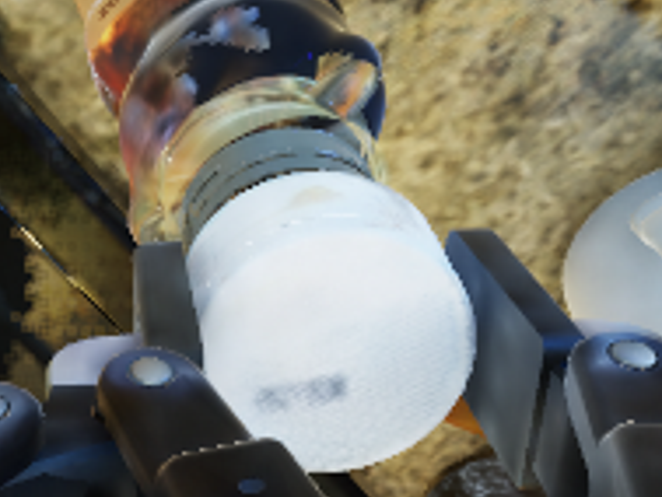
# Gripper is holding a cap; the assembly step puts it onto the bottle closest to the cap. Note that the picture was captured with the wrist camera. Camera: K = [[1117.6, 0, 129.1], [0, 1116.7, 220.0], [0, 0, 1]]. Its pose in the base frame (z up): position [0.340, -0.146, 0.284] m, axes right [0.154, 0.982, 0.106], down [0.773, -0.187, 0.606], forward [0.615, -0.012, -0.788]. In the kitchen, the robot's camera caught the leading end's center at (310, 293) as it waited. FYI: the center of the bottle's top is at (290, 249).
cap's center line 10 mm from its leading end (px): (322, 326)
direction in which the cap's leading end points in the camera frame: [-0.03, -0.42, 0.91]
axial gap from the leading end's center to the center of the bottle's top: 14 mm
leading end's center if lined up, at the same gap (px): (311, 307)
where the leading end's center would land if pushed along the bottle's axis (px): (290, 235)
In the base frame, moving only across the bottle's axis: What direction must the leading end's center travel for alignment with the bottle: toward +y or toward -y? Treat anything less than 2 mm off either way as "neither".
neither
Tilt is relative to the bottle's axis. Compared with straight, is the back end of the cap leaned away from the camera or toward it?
Toward the camera
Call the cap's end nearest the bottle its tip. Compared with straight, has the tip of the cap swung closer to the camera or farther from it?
farther
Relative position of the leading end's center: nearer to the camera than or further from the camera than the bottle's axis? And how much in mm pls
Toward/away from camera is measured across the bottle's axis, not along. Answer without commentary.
nearer, 3 mm
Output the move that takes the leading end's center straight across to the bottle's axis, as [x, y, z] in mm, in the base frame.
[3.0, -0.1, 0.0]
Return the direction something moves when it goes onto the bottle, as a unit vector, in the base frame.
[0.00, 0.00, -1.00]
